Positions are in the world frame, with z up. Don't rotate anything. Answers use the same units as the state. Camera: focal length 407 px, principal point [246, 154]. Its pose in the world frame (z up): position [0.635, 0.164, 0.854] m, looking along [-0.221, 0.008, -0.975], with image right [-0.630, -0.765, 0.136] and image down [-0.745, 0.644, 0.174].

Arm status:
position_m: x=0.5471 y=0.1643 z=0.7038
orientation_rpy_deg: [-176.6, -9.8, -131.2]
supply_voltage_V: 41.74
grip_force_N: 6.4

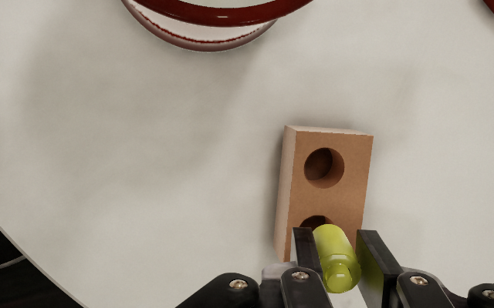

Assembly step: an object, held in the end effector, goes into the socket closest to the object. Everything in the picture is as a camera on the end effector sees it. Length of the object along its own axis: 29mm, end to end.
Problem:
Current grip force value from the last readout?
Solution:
6.4 N

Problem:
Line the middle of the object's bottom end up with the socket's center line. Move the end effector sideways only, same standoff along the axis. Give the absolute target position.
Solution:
x=0.5406 y=0.1667 z=0.7038

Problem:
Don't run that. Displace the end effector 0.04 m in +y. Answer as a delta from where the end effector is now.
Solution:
x=0.0000 y=0.0400 z=0.0000
